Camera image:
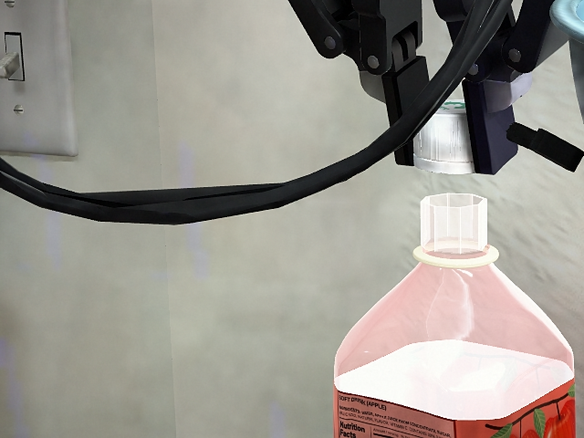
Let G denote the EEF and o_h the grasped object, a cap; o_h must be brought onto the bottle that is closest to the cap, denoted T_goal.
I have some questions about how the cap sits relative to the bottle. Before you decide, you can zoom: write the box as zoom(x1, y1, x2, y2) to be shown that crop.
zoom(340, 70, 520, 250)
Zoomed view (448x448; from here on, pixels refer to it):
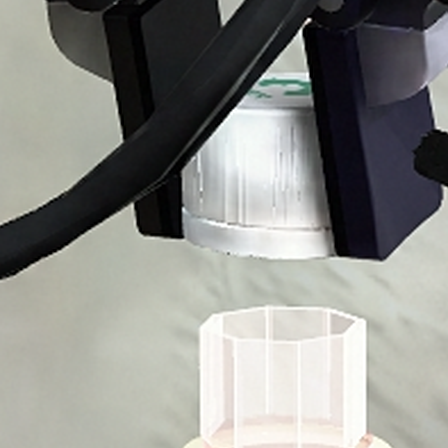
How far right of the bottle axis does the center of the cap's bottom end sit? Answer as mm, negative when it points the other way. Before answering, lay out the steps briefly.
Lower end at (287, 239), bottle at (282, 323)
Gap along the axis ≈ 12.3 mm
Pushed straight on, it lands at (288, 317)
Its miss has a component of 6.4 px right
Scale that way ≈ 6.6 px/mm
Offset = 6.4 / 6.6 = 1.0 mm
Answer: 1.0
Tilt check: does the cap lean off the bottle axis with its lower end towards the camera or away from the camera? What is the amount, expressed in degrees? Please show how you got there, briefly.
Lower end at (287, 239)
20 mm back along its center line: (285, 109)
If it were straight, that would be at (286, 109)
The difference has a component of 0.0 px away from the camera
At about 1.23 px/mm, that's 0.0 / 1.23 = 0.0 mm
Its upper end leans asin(0.0 / 20) = 0° that way
Answer: 0°
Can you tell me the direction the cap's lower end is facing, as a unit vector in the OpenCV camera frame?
[0.04, 0.97, 0.24]
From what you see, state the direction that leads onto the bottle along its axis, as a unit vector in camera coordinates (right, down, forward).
[0.03, 0.97, 0.24]
